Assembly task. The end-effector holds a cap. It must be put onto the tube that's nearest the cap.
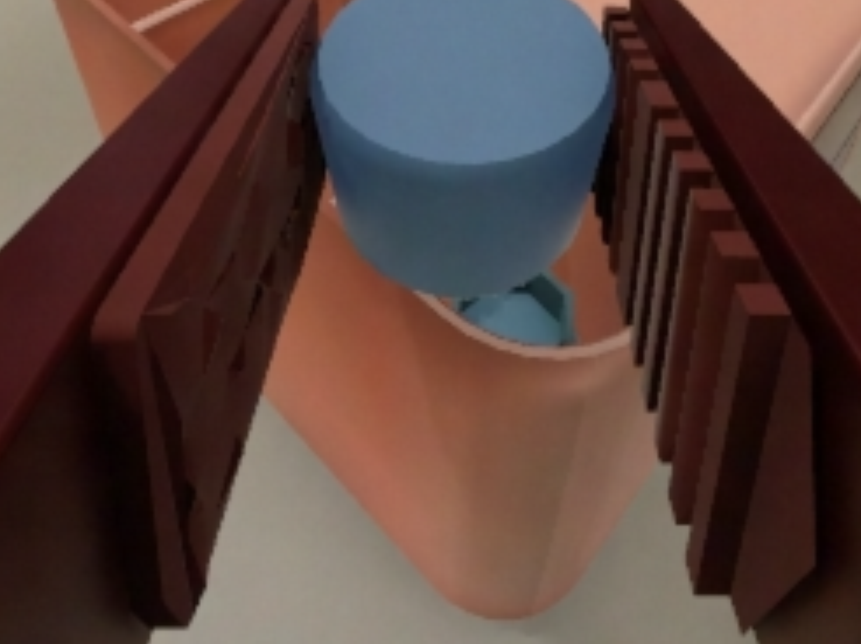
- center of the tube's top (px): [512, 311]
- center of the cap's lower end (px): [461, 195]
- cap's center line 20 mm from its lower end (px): [464, 58]
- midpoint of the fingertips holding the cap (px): [463, 89]
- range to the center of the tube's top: 12.8 cm
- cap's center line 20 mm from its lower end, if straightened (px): [470, 55]
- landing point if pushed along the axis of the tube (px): [448, 391]
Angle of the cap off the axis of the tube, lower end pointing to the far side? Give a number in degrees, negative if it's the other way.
1.2
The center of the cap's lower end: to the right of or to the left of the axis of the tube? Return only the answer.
left
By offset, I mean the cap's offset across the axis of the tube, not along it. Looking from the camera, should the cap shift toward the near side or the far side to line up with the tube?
Far side
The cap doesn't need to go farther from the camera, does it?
Yes, it does.
